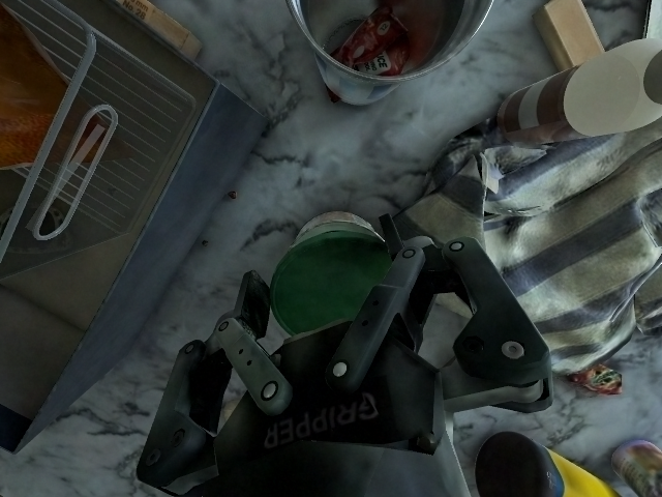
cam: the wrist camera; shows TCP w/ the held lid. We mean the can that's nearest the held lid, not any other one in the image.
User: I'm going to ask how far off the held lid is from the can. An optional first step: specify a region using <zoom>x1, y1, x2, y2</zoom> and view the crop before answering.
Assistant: <zoom>200, 170, 460, 430</zoom>
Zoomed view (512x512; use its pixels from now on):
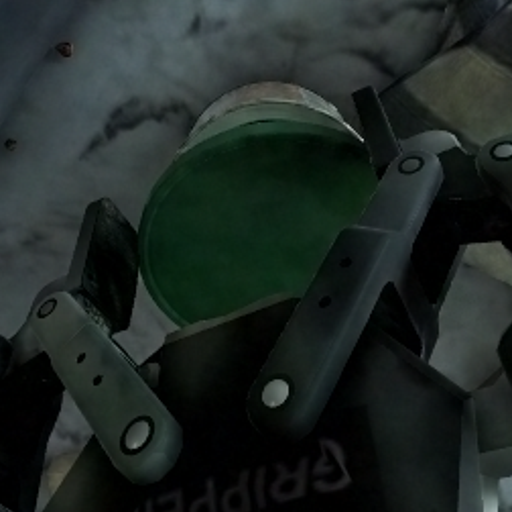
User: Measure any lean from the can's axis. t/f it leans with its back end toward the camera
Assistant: false
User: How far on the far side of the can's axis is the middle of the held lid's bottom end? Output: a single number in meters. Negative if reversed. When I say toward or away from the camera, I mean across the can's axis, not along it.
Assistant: +0.0009
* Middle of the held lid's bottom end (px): [279, 244]
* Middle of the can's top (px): [274, 212]
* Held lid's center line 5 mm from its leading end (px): [280, 254]
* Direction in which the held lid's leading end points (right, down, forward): [-0.02, -0.51, 0.86]
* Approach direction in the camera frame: [0.00, -0.23, 0.97]
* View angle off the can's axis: 19°
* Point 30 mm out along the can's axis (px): [277, 242]
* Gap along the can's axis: 0.0295 m
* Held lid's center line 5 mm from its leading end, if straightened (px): [280, 250]
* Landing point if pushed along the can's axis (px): [276, 214]
